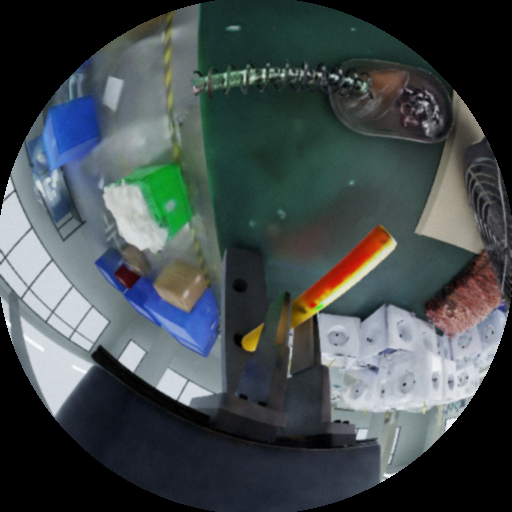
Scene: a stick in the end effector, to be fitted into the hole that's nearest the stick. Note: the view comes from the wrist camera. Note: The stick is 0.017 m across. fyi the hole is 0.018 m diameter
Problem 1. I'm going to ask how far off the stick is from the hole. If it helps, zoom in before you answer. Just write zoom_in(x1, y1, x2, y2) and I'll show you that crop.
zoom_in(190, 290, 290, 390)
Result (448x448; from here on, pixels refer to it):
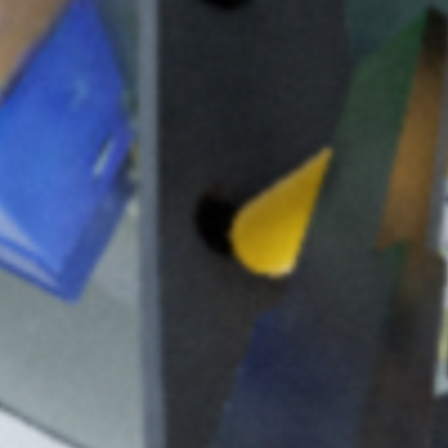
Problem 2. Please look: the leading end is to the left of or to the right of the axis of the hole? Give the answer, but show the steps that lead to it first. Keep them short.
Leading end at x=261, y=241, hole at x=234, y=218
Gap along the axis ≈ 6.2 mm
Pushed straight in, it lands at x=253, y=246
Its miss has a component of 20.4 px to the right
Scale that way ≈ 4.35 px/mm
Offset = 20.4 / 4.35 = 4.7 mm
=> right
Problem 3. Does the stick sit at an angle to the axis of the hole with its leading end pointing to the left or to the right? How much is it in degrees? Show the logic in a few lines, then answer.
Leading end at x=261, y=241
10 mm back along its center line: x=287, y=226
If it were straight, that would be at x=275, y=233
The difference has a component of 12.8 px to the right
At about 4.65 px/mm, that's 12.8 / 4.65 = 2.8 mm
Its back end leans asin(2.8 / 10) = 16° that way, so its leading end points to the left
=> left, 16 deg
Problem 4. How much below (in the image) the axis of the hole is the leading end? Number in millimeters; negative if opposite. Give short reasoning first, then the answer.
Leading end at x=261, y=241, hole at x=234, y=218
Gap along the axis ≈ 6.2 mm
Pushed straight in, it lands at x=253, y=246
Its miss has a component of 26.3 px toward the bottom of the picture
Scale that way ≈ 4.24 px/mm
Offset = 26.3 / 4.24 = 6.2 mm
=> 6.2
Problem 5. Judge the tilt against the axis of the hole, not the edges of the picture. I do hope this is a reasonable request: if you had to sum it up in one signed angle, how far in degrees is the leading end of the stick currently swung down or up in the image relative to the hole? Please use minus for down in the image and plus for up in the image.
-11°
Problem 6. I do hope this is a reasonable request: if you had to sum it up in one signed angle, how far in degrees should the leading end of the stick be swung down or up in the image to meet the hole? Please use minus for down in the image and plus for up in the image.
+11°
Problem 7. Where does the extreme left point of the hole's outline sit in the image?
x=194, y=214
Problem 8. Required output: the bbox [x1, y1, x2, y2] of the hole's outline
[194, 180, 272, 257]
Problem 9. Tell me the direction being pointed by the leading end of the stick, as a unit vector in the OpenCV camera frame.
[-0.56, 0.65, 0.51]
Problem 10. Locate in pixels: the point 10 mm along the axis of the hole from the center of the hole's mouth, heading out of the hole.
x=245, y=209
